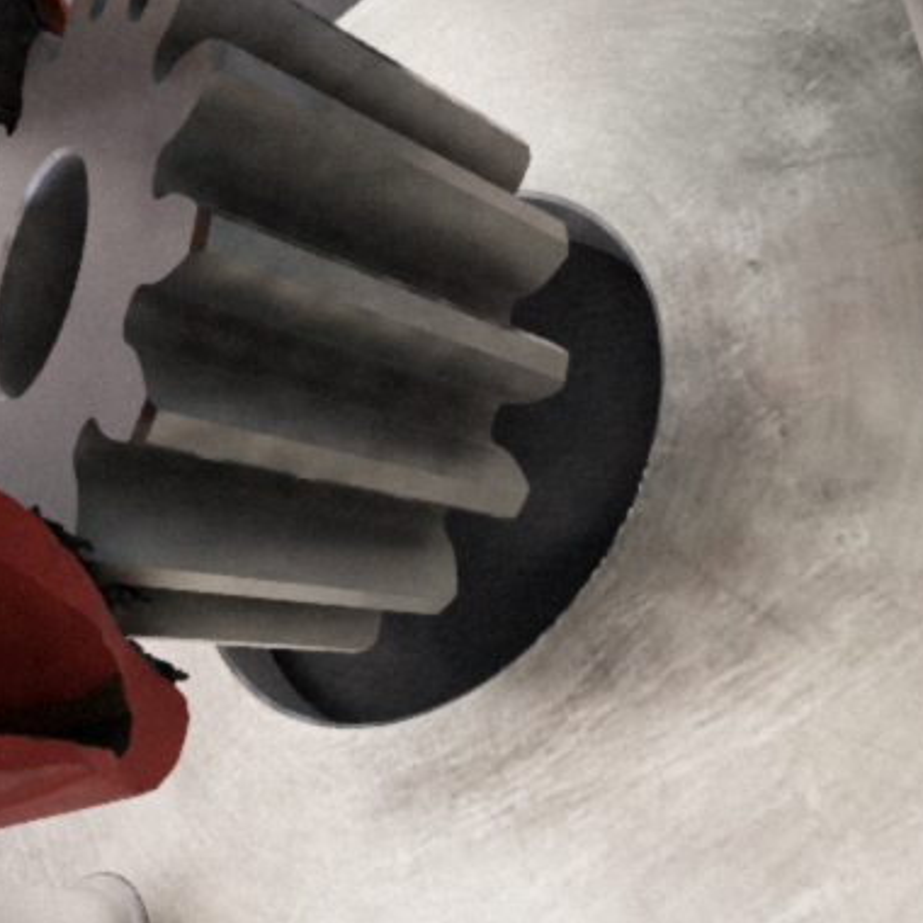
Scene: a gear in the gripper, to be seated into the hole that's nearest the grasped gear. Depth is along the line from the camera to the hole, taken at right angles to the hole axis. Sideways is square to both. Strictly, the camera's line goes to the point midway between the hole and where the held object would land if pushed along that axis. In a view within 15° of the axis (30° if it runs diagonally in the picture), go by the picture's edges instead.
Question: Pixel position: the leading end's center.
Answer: [360, 374]
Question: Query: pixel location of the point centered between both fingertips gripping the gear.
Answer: [140, 379]
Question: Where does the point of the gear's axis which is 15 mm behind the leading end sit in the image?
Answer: [187, 321]
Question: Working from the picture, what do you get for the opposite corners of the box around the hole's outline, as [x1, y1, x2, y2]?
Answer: [199, 193, 660, 723]
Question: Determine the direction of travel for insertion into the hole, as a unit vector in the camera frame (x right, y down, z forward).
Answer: [0.61, 0.40, 0.69]
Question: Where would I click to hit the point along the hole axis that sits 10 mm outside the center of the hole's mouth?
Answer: [316, 383]
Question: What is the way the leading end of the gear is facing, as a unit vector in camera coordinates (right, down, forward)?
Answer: [0.74, 0.18, 0.64]
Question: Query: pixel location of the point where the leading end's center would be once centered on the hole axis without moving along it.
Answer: [313, 381]
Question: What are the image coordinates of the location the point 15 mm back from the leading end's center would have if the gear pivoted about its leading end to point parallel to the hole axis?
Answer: [215, 270]
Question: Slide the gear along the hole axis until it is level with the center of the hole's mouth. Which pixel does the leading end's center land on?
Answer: [438, 430]
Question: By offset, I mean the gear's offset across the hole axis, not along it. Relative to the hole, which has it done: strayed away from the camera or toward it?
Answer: toward
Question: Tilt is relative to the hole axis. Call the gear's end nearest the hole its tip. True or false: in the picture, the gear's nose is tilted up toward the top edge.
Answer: True
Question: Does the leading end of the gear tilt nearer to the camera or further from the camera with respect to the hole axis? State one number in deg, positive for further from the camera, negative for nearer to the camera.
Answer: -1
